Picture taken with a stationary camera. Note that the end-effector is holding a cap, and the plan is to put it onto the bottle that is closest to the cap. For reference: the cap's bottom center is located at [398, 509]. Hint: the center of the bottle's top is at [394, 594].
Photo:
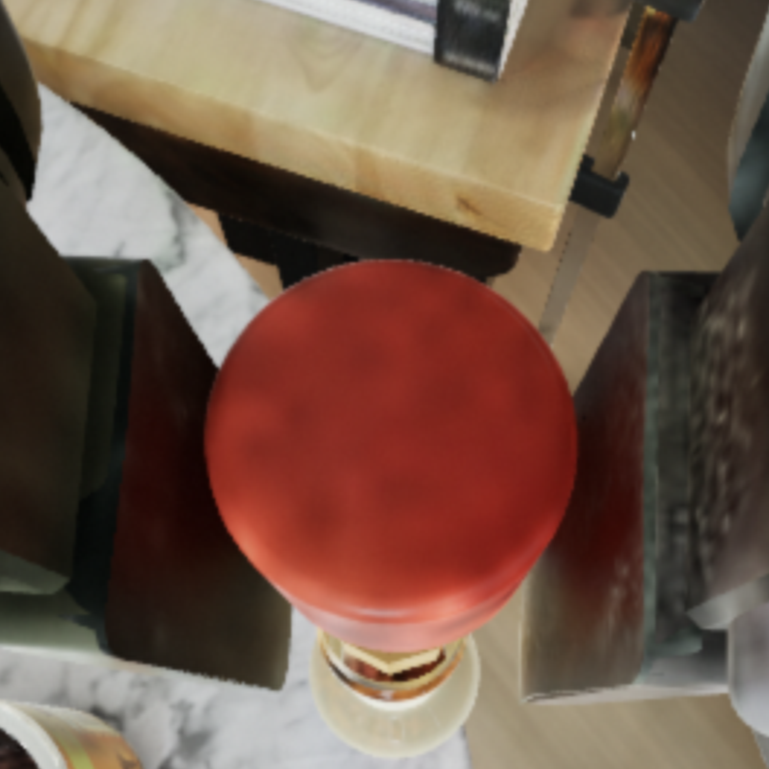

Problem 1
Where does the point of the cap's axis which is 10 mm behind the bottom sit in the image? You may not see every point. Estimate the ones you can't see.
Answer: [396, 454]
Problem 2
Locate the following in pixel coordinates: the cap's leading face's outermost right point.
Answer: [542, 510]
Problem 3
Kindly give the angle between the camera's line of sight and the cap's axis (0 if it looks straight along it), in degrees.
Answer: 22
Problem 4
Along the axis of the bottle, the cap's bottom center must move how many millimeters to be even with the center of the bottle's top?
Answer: 33 mm
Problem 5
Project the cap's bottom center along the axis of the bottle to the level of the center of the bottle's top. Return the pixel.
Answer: [399, 606]
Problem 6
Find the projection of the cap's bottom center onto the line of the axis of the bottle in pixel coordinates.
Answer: [389, 492]
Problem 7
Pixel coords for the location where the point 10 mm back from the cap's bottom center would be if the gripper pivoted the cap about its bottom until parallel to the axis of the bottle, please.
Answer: [397, 450]
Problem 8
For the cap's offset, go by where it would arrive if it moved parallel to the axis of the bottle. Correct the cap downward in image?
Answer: No
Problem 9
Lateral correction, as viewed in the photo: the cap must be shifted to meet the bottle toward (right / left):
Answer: Left
